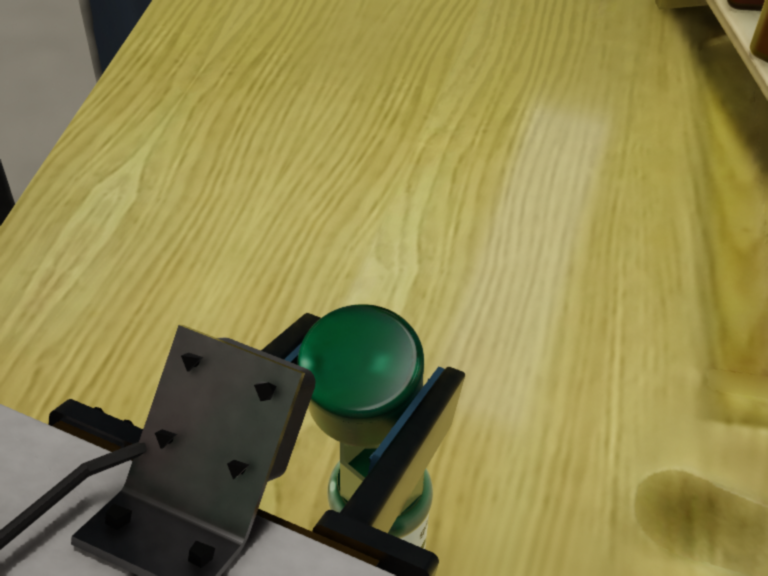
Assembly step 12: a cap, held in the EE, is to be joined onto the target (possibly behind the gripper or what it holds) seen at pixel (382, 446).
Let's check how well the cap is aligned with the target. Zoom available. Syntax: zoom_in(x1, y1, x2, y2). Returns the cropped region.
zoom_in(240, 250, 550, 560)
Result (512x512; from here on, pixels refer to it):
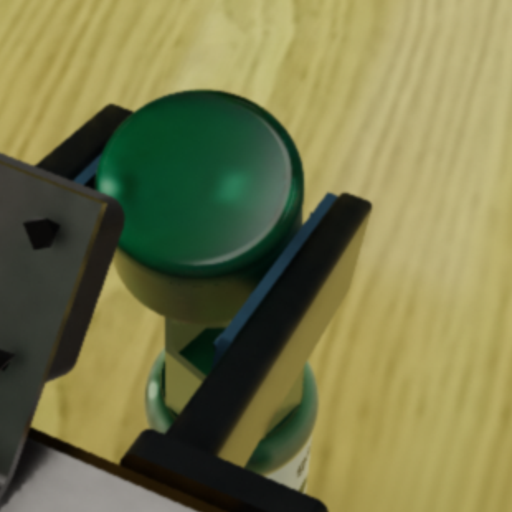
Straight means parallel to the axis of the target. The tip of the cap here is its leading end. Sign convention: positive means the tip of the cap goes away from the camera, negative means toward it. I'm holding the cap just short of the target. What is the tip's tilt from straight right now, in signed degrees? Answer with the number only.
11.4
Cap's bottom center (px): (206, 234)
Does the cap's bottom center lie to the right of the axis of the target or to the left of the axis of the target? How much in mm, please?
Left, 5.9 mm
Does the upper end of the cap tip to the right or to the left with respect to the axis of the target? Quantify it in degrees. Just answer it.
Left, 3.3 degrees
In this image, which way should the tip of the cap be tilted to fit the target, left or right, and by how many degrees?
Left, 3.3 degrees
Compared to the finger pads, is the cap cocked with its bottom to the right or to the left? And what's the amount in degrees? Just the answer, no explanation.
Left, 0.4 degrees
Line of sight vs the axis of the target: 32.9 degrees
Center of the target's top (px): (235, 324)
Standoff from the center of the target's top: 32.9 mm
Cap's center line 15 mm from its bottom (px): (201, 198)
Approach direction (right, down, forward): [-0.02, 0.66, 0.75]
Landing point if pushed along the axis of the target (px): (204, 335)
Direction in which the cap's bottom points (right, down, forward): [0.04, 0.50, 0.87]
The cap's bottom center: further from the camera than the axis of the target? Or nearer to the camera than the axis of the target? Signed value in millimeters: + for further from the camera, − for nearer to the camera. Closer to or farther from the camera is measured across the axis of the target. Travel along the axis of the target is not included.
-2.7
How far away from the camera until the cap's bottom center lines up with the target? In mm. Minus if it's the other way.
2.7
